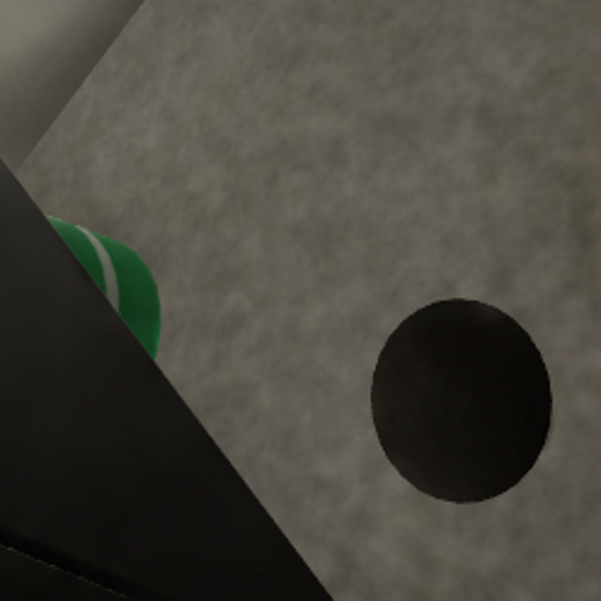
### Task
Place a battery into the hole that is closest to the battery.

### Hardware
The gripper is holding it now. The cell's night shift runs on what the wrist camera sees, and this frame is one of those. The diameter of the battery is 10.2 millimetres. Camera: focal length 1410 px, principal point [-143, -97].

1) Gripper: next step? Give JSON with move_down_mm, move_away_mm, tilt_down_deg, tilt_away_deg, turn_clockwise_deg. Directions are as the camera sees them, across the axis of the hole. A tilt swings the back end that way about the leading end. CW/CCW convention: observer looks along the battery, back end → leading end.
{"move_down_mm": -3.4, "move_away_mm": -0.8, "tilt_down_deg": -1, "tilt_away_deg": 0, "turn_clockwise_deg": 0}
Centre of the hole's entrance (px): [456, 397]
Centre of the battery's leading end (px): [98, 332]
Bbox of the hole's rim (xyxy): [371, 299, 551, 502]
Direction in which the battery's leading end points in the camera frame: [0.79, 0.37, 0.49]
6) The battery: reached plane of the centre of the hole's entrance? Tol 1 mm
No
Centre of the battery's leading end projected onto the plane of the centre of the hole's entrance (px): [433, 444]
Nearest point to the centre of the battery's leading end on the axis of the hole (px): [125, 276]
